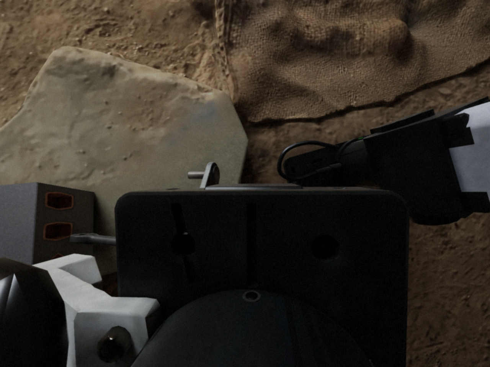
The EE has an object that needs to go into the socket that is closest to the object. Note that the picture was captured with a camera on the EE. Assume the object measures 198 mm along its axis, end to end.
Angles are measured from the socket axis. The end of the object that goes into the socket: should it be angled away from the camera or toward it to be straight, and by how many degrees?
Toward the camera, 13.2°
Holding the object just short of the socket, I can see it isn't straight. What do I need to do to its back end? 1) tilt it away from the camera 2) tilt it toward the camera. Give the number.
1
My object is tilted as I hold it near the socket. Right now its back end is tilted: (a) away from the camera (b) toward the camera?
b
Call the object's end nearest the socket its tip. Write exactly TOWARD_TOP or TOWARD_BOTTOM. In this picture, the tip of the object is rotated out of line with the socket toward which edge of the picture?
TOWARD_TOP
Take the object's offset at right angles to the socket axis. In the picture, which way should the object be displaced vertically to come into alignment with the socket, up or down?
Up
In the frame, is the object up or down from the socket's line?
It's down from the line in the frame.
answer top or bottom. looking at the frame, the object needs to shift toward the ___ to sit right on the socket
top
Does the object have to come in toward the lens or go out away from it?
in
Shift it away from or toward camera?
Toward
